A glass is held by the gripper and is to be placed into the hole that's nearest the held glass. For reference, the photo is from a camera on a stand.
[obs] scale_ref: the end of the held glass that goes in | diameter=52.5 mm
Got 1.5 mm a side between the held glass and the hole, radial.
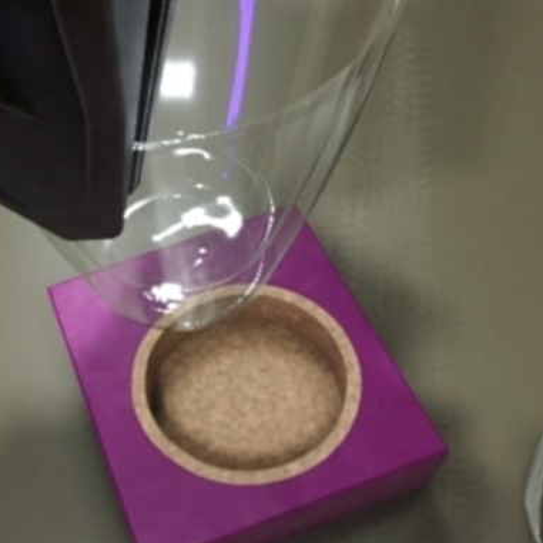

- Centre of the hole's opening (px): (244, 376)
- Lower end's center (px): (182, 252)
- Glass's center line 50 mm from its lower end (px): (164, 94)
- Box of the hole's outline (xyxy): [145, 294, 347, 470]
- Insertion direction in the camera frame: [0.09, 0.49, 0.87]
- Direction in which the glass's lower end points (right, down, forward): [0.08, 0.43, 0.90]
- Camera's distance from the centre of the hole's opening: 19.3 cm
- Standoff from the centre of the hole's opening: 33 mm
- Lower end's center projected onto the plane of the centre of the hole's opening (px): (190, 325)
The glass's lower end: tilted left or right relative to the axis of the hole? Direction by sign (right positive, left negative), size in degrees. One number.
0
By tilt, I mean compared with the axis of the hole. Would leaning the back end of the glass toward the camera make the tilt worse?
Yes
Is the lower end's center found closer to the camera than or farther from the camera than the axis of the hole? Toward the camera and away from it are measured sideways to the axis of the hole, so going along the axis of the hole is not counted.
Farther
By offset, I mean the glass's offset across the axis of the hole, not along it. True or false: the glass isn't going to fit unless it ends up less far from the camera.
True
